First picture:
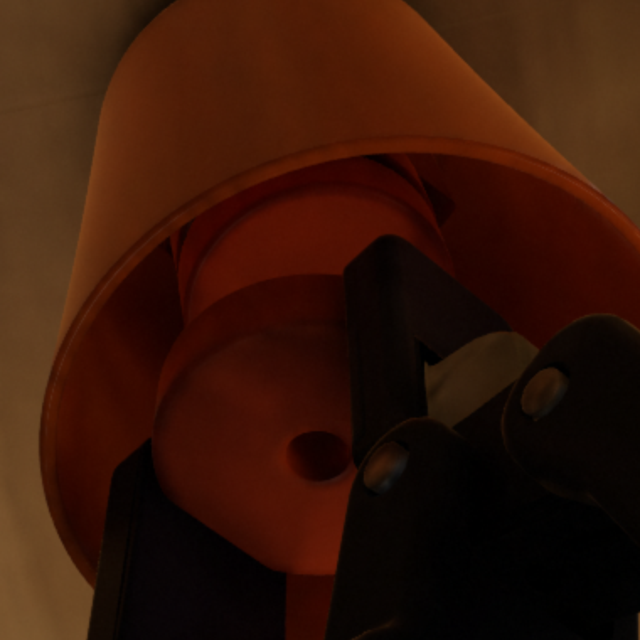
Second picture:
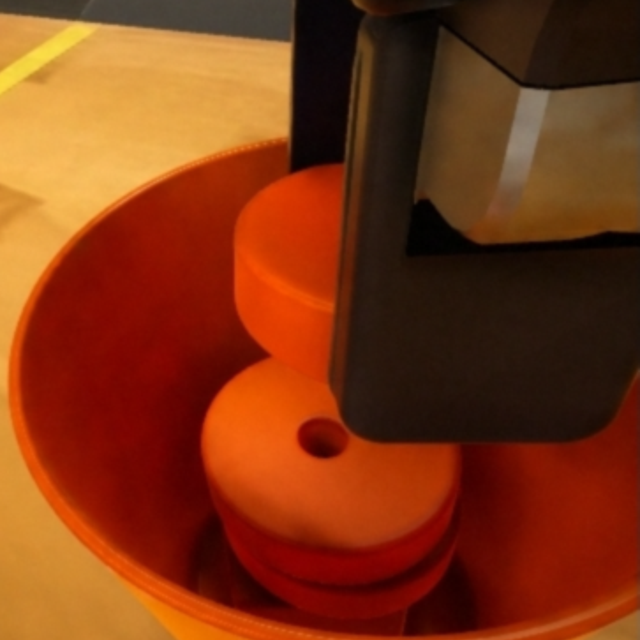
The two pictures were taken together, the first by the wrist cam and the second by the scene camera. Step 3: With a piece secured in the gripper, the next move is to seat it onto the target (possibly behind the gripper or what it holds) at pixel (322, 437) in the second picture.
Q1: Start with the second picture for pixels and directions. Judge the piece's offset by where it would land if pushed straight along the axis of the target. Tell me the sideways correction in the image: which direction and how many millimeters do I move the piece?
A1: Left, 8 mm
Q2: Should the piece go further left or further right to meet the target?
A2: left
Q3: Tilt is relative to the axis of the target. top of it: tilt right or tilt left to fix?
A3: left
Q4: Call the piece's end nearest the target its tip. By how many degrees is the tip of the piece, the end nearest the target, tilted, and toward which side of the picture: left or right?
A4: 3° to the left
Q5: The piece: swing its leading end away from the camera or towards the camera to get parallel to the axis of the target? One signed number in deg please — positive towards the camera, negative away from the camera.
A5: -9
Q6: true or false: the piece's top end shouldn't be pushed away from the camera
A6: true
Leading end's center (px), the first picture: (317, 401)
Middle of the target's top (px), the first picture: (322, 307)
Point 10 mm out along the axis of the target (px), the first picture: (334, 349)
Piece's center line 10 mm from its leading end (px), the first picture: (317, 456)
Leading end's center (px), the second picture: (396, 297)
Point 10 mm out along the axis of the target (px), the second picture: (322, 397)
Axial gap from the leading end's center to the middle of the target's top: 30 mm
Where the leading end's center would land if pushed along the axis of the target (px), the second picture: (381, 440)
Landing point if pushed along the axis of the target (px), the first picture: (282, 270)
